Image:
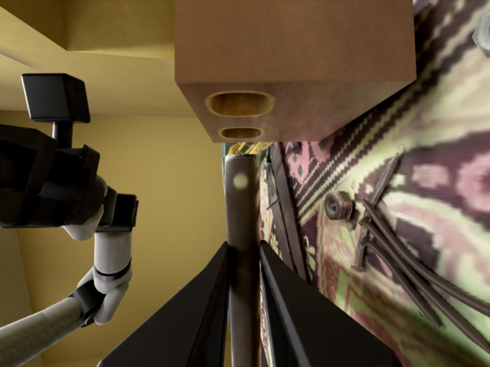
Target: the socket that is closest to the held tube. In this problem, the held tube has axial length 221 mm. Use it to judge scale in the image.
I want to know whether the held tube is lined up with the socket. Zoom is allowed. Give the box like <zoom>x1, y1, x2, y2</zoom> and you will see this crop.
<zoom>130, 90, 310, 270</zoom>
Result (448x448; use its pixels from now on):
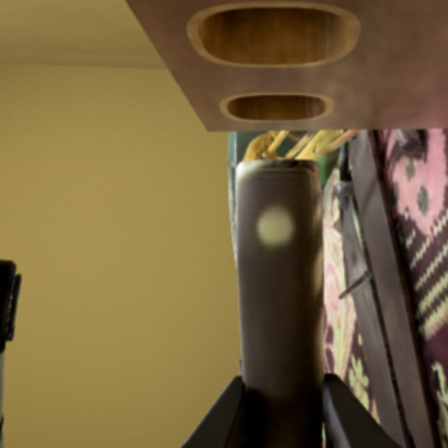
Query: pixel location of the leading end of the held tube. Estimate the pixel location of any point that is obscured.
(278, 161)
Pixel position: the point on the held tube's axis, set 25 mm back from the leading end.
(280, 272)
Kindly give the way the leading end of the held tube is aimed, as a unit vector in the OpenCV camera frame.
[-0.02, -1.00, -0.08]
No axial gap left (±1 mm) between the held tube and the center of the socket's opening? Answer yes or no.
No
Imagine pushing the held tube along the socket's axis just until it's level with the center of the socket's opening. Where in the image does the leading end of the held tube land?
(277, 119)
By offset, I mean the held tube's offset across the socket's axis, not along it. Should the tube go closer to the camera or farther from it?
Closer
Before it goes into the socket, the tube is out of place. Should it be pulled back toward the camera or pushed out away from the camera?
Pulled back
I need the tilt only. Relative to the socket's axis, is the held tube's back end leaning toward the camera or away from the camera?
Away
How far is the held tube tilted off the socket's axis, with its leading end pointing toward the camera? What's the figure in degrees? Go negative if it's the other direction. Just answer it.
7
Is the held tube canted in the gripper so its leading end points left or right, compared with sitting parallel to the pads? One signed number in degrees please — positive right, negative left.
0
